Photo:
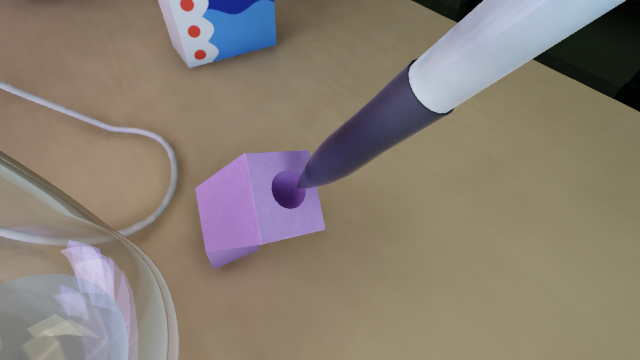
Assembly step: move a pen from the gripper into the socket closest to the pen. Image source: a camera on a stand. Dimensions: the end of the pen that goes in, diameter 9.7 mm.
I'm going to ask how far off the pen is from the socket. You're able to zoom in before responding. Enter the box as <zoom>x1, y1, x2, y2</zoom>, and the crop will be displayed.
<zoom>230, 70, 380, 220</zoom>
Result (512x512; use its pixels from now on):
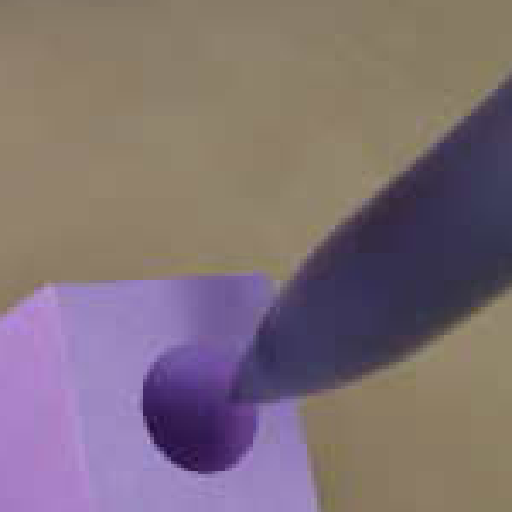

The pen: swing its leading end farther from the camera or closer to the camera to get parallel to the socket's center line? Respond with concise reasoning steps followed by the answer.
If it were straight, the pen would be seen about 34° from end-on
It's seen about 30° from end-on
Its rear end leans 34 - 30 = 4° closer to the camera, so its leading end points farther from the camera
Final answer: Closer

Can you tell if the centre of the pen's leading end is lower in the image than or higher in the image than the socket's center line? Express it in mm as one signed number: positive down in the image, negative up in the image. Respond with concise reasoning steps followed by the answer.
Leading end at (236, 396), socket at (201, 407)
Gap along the axis ≈ 6.2 mm
Pushed straight in, it lands at (198, 411)
Its miss has a component of 2.0 px down in the image
Scale that way ≈ 11.69 px/mm
Offset = 2.0 / 11.69 = 0.2 mm
Final answer: 0.2

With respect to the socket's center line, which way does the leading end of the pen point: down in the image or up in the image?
Down

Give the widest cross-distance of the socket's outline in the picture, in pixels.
134 px

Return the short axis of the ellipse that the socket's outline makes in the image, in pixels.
114 px

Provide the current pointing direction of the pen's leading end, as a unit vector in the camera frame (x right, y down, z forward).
[-0.45, 0.31, 0.84]

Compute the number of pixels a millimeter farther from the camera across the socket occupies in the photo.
10.0

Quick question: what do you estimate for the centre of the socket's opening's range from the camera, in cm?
9.8 cm

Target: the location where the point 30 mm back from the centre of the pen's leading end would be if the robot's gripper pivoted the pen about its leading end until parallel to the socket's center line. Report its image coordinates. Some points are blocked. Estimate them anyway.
(495, 298)
